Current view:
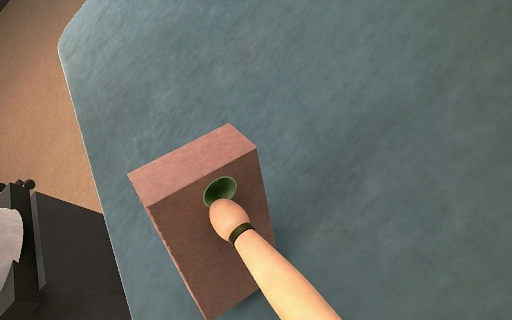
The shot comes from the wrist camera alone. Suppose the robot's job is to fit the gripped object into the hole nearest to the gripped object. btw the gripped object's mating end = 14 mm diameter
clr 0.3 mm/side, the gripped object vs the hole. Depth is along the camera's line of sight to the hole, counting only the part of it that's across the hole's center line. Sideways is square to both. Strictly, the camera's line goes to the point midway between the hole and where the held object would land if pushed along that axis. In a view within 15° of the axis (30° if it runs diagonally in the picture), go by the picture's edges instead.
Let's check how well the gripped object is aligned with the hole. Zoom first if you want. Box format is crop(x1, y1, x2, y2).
crop(110, 130, 280, 300)
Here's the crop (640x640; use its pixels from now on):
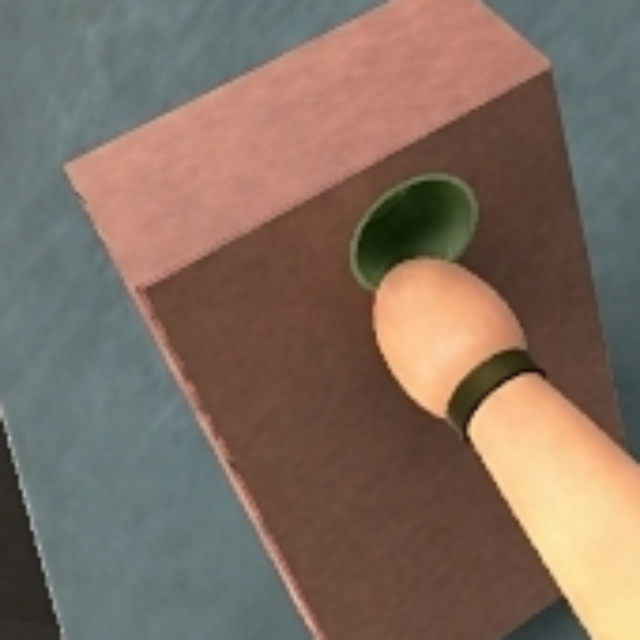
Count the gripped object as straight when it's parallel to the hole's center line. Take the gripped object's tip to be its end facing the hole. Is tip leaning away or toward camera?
toward
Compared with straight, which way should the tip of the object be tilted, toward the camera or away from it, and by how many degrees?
Away from the camera, 10.1°
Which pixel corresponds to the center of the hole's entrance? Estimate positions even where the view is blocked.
(415, 235)
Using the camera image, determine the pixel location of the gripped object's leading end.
(397, 274)
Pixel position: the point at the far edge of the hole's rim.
(442, 269)
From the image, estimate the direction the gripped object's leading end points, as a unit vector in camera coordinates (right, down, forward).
[-0.60, -0.59, 0.54]
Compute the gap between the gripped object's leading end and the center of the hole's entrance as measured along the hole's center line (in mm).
1
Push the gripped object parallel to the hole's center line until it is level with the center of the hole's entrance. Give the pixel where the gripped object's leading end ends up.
(394, 271)
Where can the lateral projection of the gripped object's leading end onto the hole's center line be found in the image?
(418, 238)
